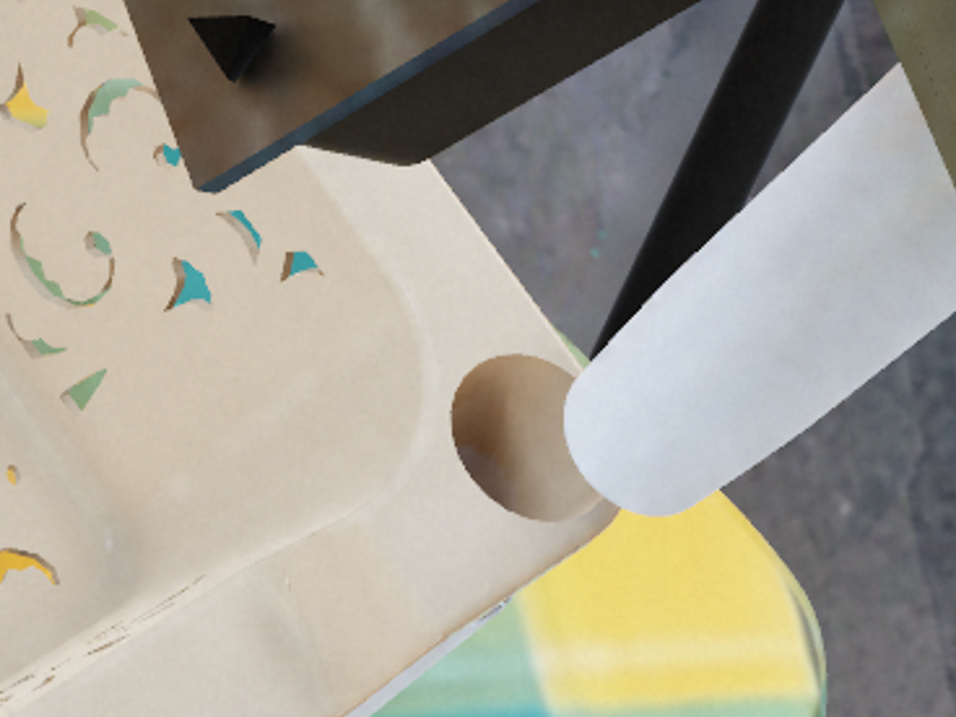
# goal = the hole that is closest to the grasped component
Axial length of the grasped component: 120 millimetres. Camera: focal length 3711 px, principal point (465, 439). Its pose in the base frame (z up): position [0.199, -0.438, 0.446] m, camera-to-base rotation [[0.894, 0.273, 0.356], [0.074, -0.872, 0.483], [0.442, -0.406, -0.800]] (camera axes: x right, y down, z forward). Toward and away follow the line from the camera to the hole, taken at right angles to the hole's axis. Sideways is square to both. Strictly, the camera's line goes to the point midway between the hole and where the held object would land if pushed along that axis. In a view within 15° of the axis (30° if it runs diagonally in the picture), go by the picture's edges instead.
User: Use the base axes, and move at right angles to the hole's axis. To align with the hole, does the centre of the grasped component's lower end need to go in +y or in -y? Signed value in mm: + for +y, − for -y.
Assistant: 1.8
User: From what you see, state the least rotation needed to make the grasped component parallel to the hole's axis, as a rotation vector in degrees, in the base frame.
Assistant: [-1, 1, 0]
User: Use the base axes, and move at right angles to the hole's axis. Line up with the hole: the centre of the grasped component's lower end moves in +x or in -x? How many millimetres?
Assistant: -x, 6.4 mm
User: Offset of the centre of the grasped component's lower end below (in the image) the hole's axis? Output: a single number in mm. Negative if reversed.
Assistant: 6.1
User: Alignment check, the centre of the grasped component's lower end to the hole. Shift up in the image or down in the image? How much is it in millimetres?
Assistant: Up, 6.1 mm
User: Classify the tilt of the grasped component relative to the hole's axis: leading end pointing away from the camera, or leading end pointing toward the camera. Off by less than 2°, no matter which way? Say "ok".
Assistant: ok
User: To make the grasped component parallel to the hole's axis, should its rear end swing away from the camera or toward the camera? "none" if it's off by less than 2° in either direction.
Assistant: none
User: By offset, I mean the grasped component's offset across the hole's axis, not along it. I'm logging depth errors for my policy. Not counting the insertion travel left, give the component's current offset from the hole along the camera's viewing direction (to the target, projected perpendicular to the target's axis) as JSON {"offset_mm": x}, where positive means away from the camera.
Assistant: {"offset_mm": 2.6}
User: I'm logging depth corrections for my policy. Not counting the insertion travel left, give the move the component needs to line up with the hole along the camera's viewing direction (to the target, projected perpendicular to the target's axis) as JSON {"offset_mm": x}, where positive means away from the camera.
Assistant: {"offset_mm": -2.6}
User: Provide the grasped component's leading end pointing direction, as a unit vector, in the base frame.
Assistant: [0.02, 0.01, -1.00]
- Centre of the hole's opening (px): (533, 438)
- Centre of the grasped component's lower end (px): (638, 438)
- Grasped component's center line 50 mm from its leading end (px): (943, 176)
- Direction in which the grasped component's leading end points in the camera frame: [-0.43, 0.40, 0.81]
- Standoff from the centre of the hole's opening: 8.0 mm
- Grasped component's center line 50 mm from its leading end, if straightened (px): (952, 173)
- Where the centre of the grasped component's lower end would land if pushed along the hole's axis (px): (595, 474)
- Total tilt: 1°
